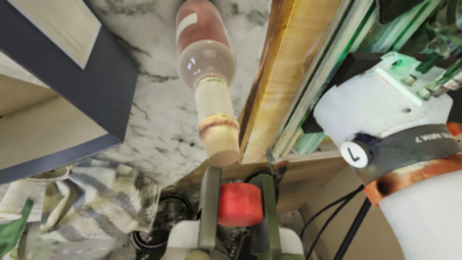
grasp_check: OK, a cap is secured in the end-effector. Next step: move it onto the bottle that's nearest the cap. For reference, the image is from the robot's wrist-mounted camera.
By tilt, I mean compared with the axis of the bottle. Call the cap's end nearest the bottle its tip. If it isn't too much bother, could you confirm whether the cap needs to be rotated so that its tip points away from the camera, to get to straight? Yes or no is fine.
No
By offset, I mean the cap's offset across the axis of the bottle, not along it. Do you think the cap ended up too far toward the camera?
No
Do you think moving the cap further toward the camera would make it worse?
No
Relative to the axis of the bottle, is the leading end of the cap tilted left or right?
Right
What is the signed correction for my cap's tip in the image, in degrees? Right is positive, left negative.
-11°
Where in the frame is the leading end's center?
[237, 192]
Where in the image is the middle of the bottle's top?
[224, 158]
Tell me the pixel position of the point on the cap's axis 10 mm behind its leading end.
[237, 211]
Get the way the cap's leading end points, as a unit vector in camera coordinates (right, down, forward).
[0.01, -0.77, 0.63]
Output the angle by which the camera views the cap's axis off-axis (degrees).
69 degrees
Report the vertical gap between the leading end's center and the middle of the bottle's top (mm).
18.0 mm
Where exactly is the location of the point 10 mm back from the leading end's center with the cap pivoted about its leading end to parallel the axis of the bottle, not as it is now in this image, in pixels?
[241, 211]
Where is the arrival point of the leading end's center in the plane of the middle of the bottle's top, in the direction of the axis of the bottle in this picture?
[231, 162]
